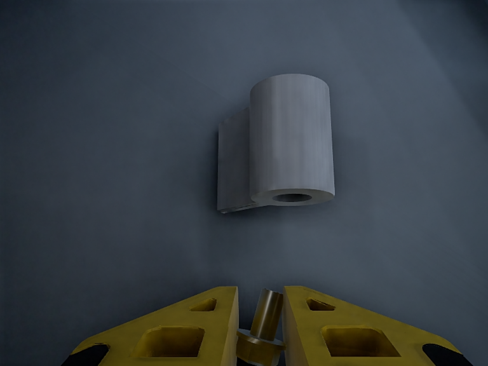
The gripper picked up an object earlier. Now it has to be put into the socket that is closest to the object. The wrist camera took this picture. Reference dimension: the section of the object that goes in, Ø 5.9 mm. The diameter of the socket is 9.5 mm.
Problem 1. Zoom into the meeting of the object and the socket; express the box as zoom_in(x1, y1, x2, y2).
zoom_in(140, 106, 400, 366)
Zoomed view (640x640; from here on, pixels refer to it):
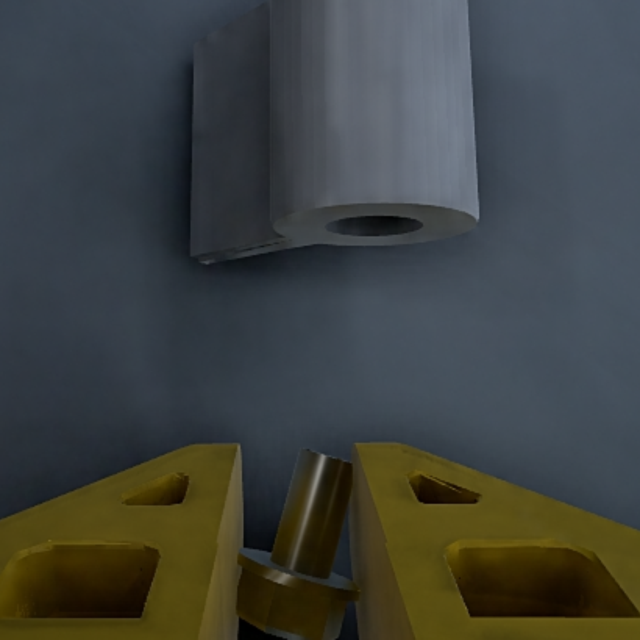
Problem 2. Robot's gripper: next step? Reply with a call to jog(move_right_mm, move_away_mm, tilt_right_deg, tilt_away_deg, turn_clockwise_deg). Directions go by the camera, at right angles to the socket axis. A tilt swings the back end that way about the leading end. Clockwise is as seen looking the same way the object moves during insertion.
jog(4.9, -7.5, 16, 1, 0)
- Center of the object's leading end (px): (329, 456)
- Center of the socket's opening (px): (373, 226)
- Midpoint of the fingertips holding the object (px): (296, 485)
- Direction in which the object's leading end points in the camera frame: [0.28, -0.93, 0.22]
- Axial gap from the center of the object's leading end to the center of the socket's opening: 21.7 mm
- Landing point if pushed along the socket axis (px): (325, 242)
